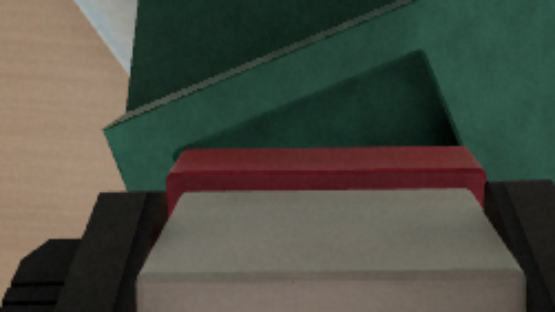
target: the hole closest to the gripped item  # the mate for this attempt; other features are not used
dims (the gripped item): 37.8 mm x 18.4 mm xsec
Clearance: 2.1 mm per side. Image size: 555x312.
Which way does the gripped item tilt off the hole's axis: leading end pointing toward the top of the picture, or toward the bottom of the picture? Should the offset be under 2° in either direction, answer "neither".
neither

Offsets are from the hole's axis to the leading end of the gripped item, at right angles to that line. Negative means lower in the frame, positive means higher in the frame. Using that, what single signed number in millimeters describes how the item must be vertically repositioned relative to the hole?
+2 mm

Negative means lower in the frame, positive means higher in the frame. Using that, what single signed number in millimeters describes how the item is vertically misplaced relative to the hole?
-2 mm

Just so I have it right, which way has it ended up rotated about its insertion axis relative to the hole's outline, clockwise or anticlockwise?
Clockwise

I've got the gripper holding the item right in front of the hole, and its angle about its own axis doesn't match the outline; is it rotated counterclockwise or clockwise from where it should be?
It's rotated 21.6° clockwise from where it should be.

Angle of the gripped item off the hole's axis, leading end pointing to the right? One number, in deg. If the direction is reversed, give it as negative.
-0.3

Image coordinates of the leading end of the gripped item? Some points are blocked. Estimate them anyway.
(325, 217)

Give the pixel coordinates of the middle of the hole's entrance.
(324, 168)

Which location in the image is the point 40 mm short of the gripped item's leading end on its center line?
(328, 287)

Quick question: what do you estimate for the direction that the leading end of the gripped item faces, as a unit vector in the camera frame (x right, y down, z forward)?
[0.02, 0.02, 1.00]

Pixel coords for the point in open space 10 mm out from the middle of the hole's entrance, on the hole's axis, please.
(324, 177)

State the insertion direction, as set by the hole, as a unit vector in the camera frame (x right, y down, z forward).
[0.02, 0.04, 1.00]

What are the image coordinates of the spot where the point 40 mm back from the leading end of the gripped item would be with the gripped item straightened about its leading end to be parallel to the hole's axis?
(326, 280)

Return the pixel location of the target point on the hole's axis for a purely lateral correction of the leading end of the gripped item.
(324, 199)

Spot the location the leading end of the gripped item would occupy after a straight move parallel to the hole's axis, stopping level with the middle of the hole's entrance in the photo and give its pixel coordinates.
(325, 183)
